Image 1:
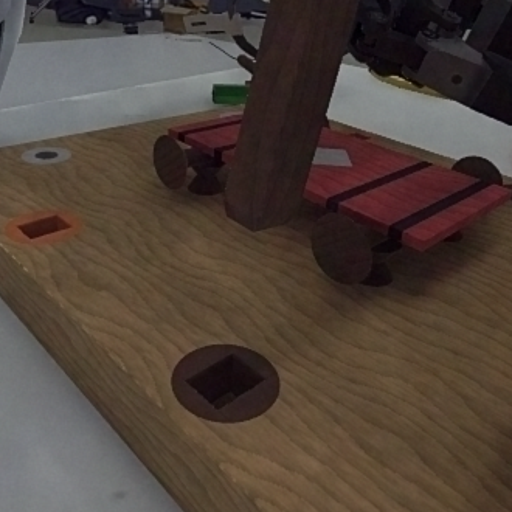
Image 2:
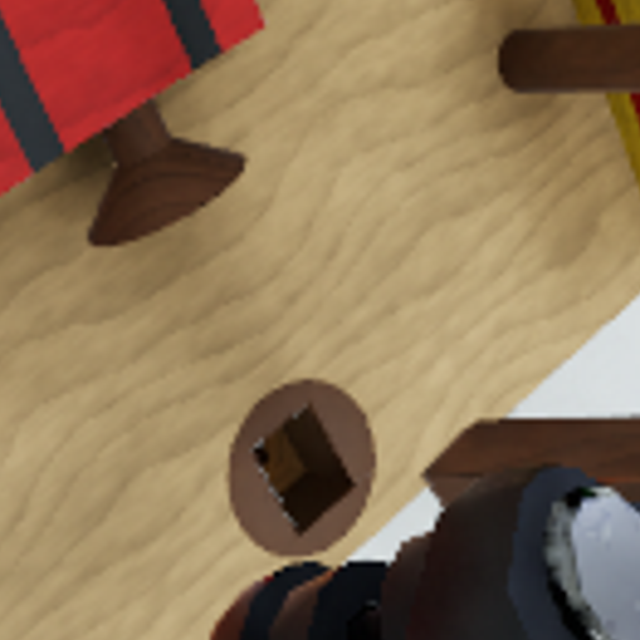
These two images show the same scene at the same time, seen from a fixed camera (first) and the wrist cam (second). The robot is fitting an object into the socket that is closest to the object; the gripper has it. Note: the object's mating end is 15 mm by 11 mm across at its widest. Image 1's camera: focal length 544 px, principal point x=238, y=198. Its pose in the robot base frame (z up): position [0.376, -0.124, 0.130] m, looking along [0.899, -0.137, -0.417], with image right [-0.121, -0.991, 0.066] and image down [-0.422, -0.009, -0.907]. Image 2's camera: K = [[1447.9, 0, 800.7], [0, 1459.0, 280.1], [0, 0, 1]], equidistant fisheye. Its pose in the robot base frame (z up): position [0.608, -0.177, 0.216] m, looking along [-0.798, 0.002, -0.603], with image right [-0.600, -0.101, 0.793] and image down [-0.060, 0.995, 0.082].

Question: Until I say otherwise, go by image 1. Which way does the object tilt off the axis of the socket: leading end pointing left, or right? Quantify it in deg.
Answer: 8.9 deg left
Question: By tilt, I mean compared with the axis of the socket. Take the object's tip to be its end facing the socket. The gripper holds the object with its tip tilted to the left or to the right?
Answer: The tip is tilted to the left.
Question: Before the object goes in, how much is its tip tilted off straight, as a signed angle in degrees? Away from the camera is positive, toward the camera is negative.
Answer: -3.9°
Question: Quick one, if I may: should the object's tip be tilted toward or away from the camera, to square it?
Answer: Away
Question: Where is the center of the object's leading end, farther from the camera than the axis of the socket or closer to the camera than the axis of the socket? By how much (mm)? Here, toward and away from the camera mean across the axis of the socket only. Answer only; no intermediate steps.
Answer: 4.9 mm farther
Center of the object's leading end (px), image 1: x=257, y=220
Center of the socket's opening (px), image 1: x=225, y=380
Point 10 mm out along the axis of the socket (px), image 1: x=228, y=349
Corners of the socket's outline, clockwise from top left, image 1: x=187, y=380, x=233, y=354, x=264, y=379, x=217, y=409
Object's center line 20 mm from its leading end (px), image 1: x=278, y=138
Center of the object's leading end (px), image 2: x=464, y=490
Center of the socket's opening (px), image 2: x=303, y=469
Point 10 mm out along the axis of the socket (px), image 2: x=340, y=481
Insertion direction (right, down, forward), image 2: [-0.79, -0.08, 0.60]
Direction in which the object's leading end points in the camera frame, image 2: [-0.77, 0.09, 0.63]
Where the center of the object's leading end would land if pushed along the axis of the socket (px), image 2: x=284, y=436
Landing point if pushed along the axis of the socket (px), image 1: x=244, y=368
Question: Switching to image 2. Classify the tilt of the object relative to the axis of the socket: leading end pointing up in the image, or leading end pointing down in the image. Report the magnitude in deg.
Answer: 8.5 deg down
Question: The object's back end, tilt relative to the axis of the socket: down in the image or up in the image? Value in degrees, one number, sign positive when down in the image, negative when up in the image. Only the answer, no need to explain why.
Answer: -8.5
